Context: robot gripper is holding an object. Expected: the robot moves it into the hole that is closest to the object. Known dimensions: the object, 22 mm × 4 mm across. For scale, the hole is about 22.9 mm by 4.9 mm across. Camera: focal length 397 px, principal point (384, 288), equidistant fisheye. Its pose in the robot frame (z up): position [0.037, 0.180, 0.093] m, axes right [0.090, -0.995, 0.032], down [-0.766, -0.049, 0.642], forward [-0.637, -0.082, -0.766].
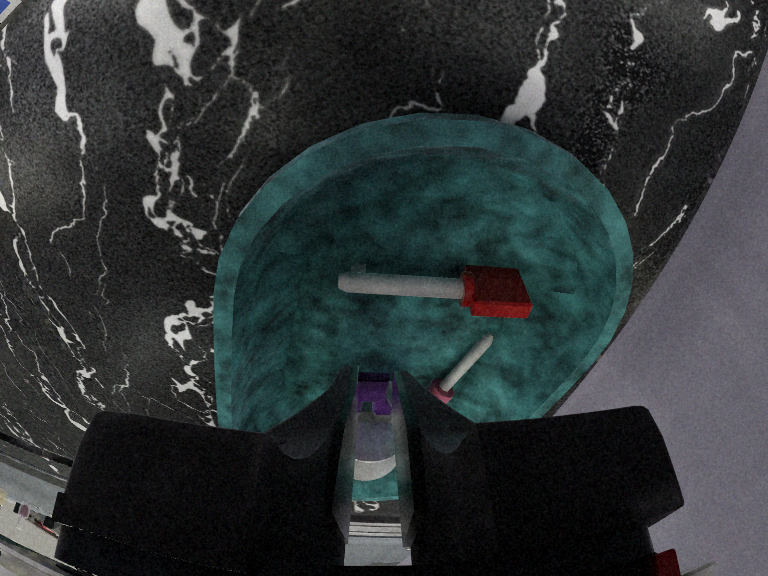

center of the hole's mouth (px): (369, 417)
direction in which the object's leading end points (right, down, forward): [-0.08, 0.63, 0.77]
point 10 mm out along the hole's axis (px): (371, 409)
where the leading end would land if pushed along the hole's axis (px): (366, 412)
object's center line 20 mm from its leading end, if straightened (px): (369, 395)

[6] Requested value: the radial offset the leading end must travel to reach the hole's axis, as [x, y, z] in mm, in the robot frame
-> [-0.5, -1.5, 2.5]

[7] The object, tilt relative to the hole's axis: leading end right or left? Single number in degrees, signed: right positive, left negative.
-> 1

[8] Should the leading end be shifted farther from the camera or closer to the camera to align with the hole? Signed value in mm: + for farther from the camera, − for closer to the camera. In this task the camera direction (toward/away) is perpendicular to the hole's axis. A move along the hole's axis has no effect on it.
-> -2

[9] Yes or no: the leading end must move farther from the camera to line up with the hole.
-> no

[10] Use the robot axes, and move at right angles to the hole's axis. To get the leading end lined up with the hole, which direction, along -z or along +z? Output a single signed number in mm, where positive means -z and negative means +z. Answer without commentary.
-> -2

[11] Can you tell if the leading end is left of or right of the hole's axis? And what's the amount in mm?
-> 2 mm left

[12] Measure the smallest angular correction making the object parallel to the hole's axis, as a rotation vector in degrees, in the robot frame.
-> [0, -1, -1]
